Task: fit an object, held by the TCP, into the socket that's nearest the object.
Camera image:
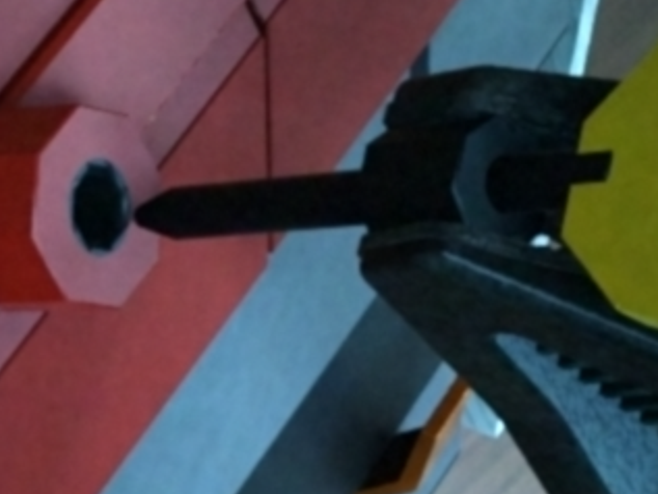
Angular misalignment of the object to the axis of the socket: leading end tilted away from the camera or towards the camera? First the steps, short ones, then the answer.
If it were straight, the object would be seen about 51° from end-on
It's seen about 43° from end-on
Its tail end leans 51 - 43 = 8° towards the camera, so its leading end points away from the camera
Answer: away

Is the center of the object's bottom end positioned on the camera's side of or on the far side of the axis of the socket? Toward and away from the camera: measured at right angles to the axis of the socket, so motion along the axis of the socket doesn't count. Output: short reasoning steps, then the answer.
Leading end at (140, 216), socket at (99, 207)
Gap along the axis ≈ 2.3 mm
Pushed straight in, it lands at (124, 217)
Its miss has a component of 24.3 px away from the camera
Scale that way ≈ 5.67 px/mm
Offset = 24.3 / 5.67 = 4.3 mm
Answer: far side

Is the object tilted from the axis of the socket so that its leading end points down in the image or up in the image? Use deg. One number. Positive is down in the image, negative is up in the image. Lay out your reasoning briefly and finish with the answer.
Leading end at (140, 216)
50 mm back along its center line: (475, 187)
If it were straight, that would be at (516, 200)
The difference has a component of 15.2 px up in the image
At about 9.76 px/mm, that's 15.2 / 9.76 = 1.6 mm
Its tail end leans asin(1.6 / 50) = 2° that way, so its leading end points down in the image
Answer: 2
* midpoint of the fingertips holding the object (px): (415, 178)
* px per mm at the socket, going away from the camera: 5.7
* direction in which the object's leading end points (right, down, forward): [-0.64, -0.01, 0.77]
